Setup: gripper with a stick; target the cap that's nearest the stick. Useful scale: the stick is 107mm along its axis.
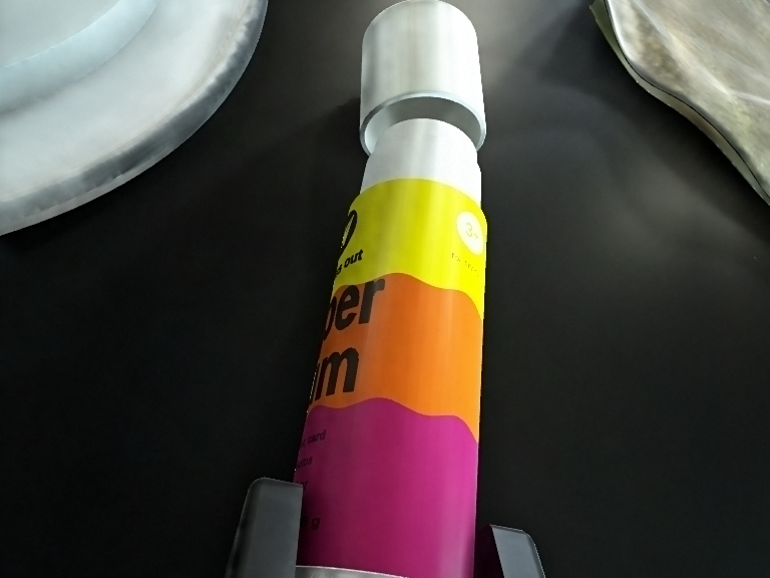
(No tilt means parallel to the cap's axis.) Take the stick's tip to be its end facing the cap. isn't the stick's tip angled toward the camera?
no

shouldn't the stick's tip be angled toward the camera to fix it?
yes

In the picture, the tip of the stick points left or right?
right

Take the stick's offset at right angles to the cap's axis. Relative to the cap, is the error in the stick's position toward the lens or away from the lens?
Toward the lens

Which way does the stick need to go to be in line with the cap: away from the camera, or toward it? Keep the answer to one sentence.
It needs to go away from the camera.

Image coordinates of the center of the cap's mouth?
(422, 137)

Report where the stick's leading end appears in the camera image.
(425, 157)

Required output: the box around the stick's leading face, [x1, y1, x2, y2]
[373, 116, 477, 193]

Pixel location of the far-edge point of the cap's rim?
(423, 172)

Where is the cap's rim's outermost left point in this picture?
(364, 140)

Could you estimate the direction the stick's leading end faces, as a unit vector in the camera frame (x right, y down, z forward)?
[0.12, -0.83, 0.54]

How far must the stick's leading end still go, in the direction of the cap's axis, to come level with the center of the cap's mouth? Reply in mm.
8 mm

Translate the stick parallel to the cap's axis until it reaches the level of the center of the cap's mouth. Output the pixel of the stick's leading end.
(424, 129)
